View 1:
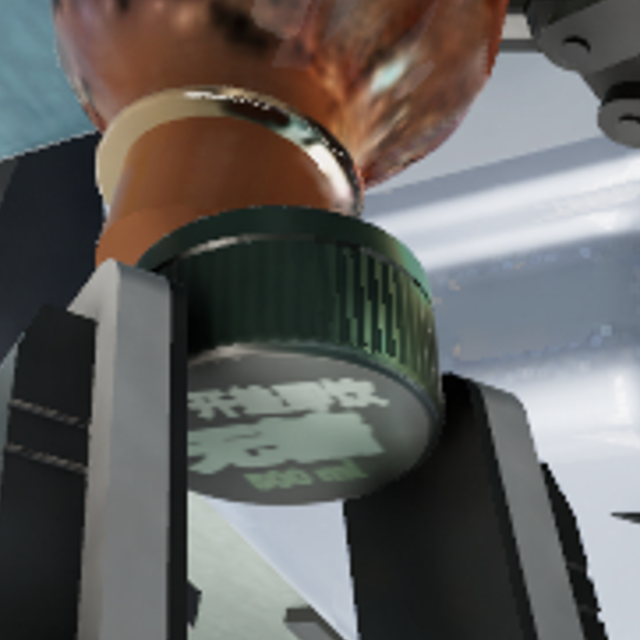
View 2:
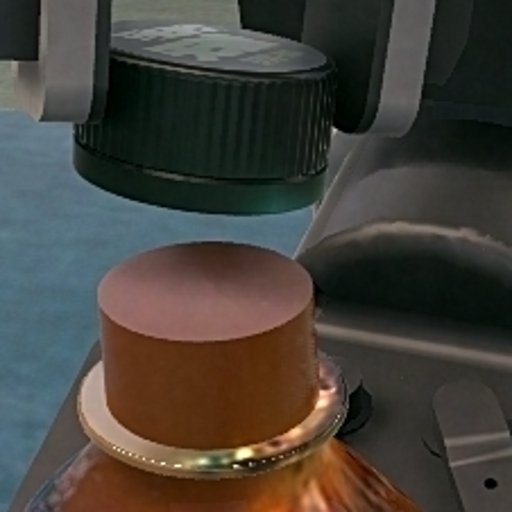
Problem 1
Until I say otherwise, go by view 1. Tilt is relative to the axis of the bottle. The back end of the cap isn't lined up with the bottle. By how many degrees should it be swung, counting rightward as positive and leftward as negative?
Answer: -10.2°
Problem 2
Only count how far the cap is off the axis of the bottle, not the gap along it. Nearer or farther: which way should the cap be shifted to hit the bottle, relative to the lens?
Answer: Farther
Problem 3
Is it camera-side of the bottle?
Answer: Yes.
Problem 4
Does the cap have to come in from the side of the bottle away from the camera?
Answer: No
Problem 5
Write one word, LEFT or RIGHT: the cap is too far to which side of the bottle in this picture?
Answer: RIGHT
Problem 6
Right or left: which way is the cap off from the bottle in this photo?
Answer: It's off to the right.
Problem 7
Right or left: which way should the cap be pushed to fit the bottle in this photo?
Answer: It should be pushed to the left.
